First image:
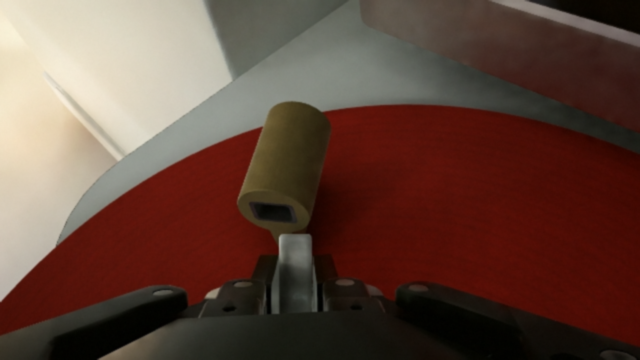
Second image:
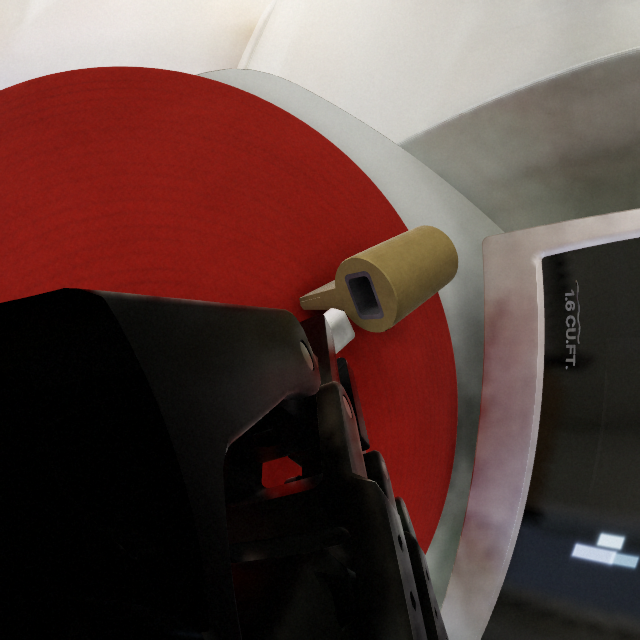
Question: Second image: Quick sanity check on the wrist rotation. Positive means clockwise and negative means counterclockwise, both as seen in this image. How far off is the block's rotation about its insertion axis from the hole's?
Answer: 11°
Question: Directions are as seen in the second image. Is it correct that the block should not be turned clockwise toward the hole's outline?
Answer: Yes
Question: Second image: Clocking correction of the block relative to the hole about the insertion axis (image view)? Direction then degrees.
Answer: CCW 11 deg
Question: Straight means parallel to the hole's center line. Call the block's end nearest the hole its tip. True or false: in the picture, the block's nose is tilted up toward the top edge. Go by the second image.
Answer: True
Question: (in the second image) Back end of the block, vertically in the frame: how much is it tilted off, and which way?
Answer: 8°, down
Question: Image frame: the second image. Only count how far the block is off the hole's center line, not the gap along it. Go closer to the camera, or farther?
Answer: Closer.
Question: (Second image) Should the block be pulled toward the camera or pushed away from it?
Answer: pulled
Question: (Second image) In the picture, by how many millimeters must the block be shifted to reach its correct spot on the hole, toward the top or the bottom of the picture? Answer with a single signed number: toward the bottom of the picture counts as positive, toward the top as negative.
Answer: -4 mm
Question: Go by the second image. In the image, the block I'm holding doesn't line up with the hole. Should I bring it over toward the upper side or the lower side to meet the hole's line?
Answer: upper
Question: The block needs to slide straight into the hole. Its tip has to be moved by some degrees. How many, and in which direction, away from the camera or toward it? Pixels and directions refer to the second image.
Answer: 12 degrees, away from the camera.
